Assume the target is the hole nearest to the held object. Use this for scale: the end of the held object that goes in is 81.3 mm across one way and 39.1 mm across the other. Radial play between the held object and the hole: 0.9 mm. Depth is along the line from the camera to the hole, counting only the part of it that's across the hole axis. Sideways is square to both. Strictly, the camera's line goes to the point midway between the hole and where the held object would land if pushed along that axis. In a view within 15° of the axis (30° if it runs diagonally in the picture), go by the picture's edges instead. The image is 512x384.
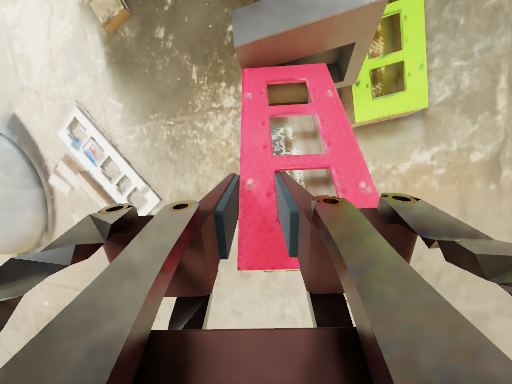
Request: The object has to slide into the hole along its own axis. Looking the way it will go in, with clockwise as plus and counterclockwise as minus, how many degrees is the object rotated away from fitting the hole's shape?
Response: +11°
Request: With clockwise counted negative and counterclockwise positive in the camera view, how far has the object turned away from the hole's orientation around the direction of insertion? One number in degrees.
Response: -11°
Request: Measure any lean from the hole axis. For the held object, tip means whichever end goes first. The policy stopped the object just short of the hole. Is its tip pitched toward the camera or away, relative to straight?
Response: Its tip is pitched away from the camera.
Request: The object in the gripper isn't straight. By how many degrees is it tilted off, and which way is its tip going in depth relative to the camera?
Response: 12°, tip away from the camera
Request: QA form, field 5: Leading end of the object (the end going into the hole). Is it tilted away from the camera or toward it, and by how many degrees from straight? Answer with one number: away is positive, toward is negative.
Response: 12°
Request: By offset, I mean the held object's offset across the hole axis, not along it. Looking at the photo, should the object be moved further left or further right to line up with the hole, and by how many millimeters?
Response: Further right, 27.3 mm
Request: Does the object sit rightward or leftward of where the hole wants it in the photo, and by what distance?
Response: Leftward, 27.3 mm
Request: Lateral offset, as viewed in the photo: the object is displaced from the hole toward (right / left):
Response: Left
